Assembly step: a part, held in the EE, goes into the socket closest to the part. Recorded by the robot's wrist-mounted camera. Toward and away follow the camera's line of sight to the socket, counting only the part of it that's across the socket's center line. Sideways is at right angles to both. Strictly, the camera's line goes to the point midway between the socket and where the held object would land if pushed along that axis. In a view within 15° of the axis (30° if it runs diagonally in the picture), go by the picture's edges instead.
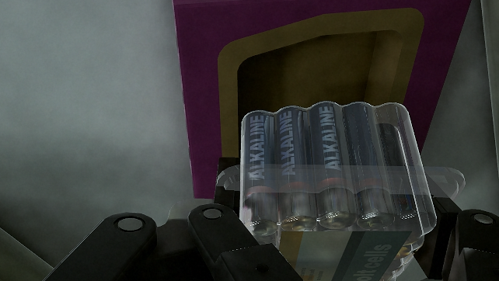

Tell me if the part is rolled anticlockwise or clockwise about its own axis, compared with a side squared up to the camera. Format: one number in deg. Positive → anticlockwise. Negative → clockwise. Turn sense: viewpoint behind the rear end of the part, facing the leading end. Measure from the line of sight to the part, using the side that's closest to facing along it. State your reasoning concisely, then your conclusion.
Across its leading end, its midline runs from (242, 156) to (386, 158)
Square to the camera, that would run from (243, 163) to (388, 151)
So it's rolled about 10° clockwise
Answer: -10

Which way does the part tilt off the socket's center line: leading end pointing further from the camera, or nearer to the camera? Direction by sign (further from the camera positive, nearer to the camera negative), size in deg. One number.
-6

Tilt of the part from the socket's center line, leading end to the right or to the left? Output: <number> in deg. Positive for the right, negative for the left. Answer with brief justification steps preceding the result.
Leading end at (314, 157)
30 mm back along its center line: (321, 230)
If it were straight, that would be at (341, 218)
The difference has a component of 23.7 px to the left
At about 3.02 px/mm, that's 23.7 / 3.02 = 7.8 mm
Its rear end leans asin(7.8 / 30) = 15° that way, so its leading end points to the right
Answer: 15

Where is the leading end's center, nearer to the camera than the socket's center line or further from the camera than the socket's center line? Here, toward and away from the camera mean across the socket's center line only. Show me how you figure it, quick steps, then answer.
Leading end at (314, 157), socket at (314, 117)
Gap along the axis ≈ 13.1 mm
Pushed straight in, it lands at (305, 135)
Its miss has a component of 12.1 px further from the camera
Scale that way ≈ 1.87 px/mm
Offset = 12.1 / 1.87 = 6.5 mm
Answer: Further
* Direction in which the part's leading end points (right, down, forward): [-0.01, -0.79, 0.61]
